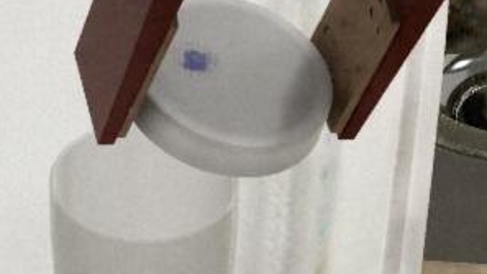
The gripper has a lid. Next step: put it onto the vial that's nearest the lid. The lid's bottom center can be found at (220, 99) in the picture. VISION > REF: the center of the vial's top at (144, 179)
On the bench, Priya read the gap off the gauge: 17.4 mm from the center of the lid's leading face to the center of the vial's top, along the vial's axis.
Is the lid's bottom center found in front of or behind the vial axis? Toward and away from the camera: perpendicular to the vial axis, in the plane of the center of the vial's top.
Behind

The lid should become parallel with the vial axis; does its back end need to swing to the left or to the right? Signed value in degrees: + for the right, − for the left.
-15

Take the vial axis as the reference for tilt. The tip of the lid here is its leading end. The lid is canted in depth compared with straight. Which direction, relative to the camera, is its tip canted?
Away from the camera

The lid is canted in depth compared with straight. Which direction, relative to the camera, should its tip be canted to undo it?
Toward the camera

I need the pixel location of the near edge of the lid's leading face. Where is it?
(216, 176)

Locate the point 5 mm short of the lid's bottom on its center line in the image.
(227, 82)

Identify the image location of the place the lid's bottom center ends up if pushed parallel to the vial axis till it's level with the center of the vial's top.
(219, 164)
